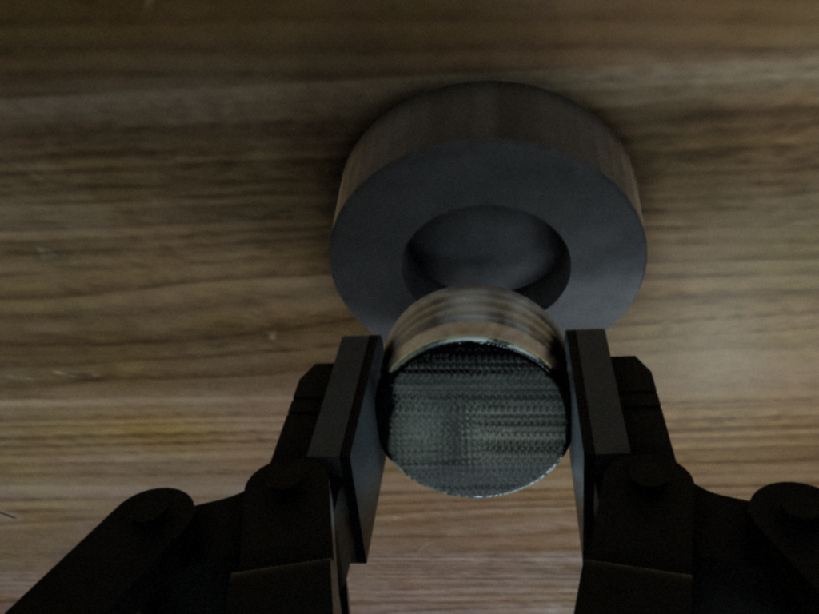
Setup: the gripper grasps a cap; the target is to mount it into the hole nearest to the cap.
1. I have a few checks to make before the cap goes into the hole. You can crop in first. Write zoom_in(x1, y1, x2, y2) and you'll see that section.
zoom_in(170, 60, 680, 570)
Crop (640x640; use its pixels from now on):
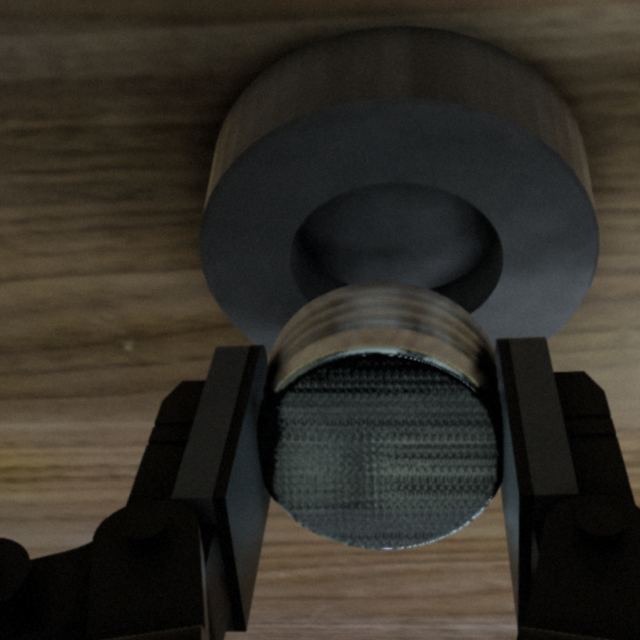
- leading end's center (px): (383, 382)
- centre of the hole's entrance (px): (396, 263)
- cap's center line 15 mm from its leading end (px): (380, 441)
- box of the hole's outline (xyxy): [290, 181, 503, 335]
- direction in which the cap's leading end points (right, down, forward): [0.09, -0.50, 0.86]
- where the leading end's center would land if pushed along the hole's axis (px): (386, 242)
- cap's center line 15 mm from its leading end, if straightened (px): (381, 462)
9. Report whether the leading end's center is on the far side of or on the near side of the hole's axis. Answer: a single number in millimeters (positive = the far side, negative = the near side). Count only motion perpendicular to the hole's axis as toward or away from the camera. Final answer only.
-5.0
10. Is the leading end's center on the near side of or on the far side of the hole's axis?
near side
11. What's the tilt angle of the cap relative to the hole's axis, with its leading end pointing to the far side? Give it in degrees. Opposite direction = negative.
+16
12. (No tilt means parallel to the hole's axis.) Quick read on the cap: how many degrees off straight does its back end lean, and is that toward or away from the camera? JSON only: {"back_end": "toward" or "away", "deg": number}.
{"back_end": "toward", "deg": 16}
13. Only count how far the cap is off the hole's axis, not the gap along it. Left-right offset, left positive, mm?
1.8 mm
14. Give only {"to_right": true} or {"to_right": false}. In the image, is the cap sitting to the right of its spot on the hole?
{"to_right": false}
